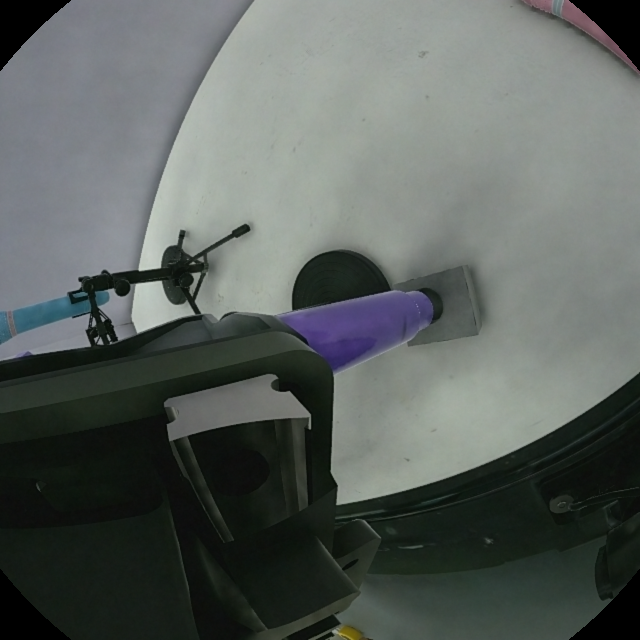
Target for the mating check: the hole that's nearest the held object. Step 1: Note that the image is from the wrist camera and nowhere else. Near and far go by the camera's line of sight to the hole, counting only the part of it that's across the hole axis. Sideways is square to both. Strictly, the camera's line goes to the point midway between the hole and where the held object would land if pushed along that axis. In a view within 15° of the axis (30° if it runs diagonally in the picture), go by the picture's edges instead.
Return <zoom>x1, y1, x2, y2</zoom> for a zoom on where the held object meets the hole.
<zoom>320, 240, 510, 430</zoom>
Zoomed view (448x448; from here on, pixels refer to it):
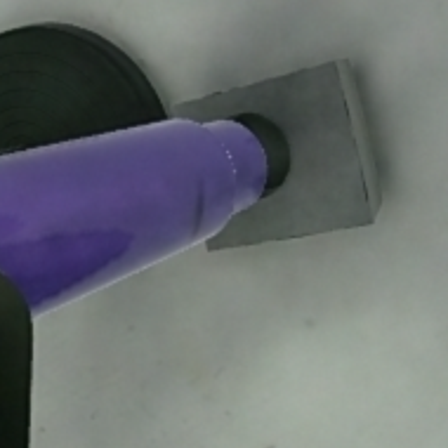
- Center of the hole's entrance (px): (248, 156)
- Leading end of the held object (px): (230, 165)
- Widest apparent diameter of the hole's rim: 88 px
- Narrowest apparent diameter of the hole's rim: 81 px
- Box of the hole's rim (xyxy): [207, 112, 290, 199]
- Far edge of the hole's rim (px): (213, 176)
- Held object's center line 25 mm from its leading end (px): (175, 183)
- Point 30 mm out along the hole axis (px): (216, 174)
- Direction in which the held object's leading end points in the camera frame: [0.79, -0.21, 0.57]
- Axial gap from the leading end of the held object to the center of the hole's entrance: 18.9 mm
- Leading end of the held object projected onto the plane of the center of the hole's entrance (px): (249, 154)

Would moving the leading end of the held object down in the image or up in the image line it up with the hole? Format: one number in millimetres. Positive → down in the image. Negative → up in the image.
+0.4

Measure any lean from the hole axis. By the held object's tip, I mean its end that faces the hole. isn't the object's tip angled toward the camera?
yes
